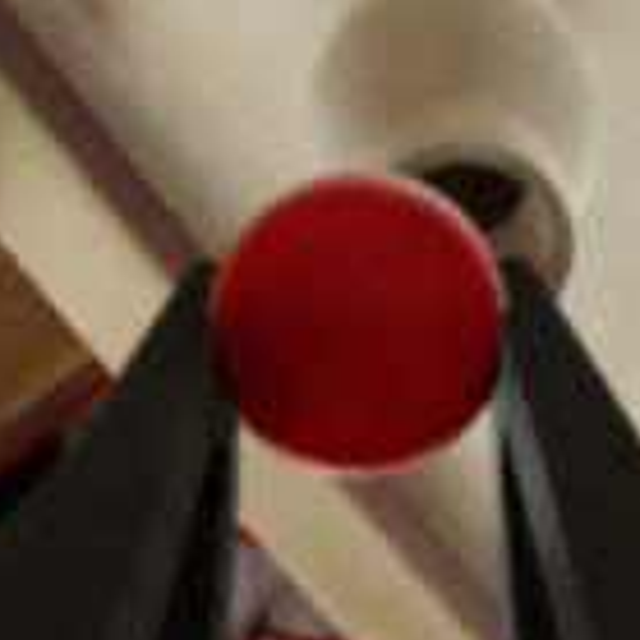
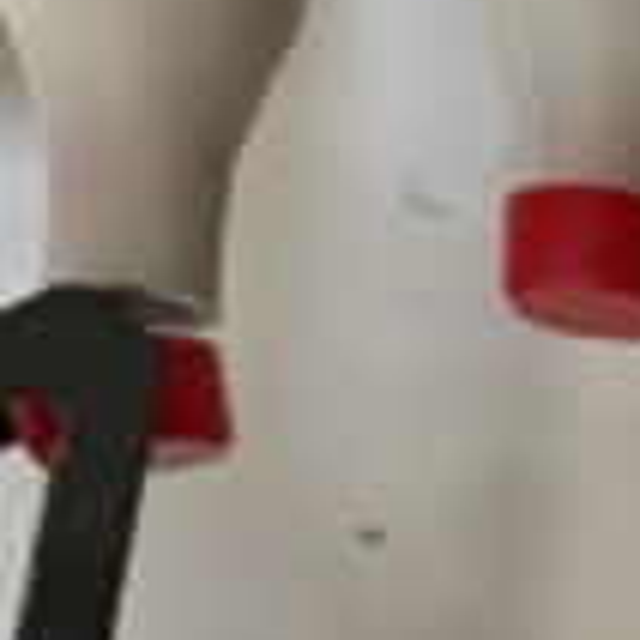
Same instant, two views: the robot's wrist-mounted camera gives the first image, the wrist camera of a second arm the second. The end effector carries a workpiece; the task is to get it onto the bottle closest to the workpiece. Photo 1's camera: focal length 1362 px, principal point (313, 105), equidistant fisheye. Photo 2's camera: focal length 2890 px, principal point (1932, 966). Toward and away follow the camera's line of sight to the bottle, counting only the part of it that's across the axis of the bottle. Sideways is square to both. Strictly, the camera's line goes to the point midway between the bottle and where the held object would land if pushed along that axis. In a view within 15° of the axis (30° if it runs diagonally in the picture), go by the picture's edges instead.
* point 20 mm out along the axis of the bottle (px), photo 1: (470, 324)
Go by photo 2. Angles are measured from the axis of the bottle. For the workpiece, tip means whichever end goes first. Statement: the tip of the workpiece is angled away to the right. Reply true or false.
false
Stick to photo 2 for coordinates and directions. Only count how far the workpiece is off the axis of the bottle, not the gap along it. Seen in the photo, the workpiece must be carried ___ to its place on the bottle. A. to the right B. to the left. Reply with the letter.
A
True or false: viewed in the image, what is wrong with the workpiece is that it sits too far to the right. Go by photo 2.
False
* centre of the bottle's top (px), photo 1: (464, 248)
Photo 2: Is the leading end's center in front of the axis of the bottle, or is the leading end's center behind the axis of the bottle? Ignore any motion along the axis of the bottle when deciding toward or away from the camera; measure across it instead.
in front
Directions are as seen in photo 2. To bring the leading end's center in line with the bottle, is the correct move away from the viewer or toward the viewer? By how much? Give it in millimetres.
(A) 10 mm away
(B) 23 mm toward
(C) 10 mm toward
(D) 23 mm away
A
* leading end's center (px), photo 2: (114, 353)
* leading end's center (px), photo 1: (360, 308)
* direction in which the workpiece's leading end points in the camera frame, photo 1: [0.05, 0.01, 1.00]
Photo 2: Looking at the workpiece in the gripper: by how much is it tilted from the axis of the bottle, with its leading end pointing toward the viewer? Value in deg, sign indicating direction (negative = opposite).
3
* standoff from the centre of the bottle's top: 10 mm
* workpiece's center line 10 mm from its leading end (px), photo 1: (358, 325)
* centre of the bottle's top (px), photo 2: (132, 307)
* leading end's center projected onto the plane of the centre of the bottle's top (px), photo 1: (365, 273)
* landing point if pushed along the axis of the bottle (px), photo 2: (118, 284)
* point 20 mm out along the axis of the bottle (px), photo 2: (124, 448)
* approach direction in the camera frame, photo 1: [0.08, -0.21, 0.97]
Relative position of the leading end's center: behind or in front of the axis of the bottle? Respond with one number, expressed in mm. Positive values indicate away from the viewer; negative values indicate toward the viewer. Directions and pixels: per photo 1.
3
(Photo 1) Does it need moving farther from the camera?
No.
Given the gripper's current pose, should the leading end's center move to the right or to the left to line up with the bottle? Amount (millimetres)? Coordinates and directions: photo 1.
9 mm right
